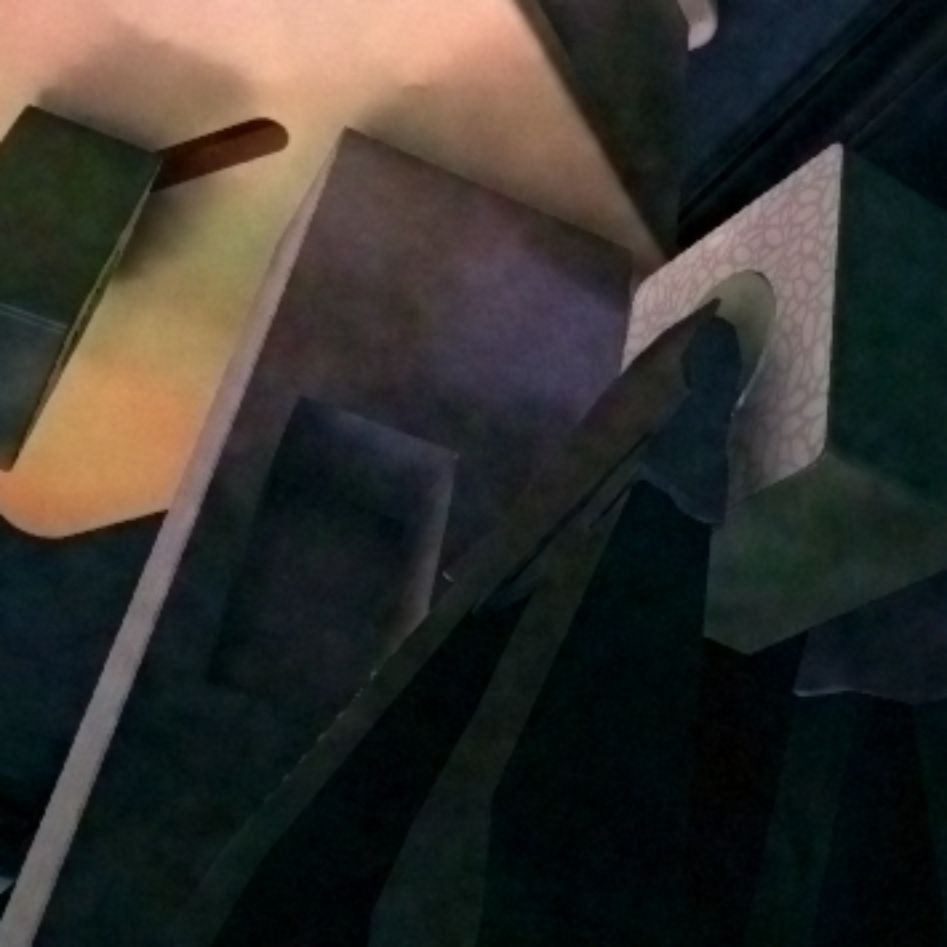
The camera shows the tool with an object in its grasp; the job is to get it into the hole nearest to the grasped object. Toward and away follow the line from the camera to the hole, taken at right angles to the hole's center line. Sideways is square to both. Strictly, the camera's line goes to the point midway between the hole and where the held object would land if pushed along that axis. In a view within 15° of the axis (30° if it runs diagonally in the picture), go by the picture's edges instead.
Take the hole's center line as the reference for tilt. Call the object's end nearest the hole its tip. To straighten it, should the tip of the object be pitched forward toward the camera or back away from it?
The tip should be pitched forward toward the camera.

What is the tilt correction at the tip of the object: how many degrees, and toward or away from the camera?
5° toward the camera

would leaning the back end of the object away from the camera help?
yes

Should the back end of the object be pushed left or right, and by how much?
Left, 12°

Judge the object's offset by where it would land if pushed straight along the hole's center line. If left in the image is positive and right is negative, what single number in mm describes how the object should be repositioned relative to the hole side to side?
+23.8 mm

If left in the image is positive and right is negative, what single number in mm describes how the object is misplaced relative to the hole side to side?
-23.8 mm
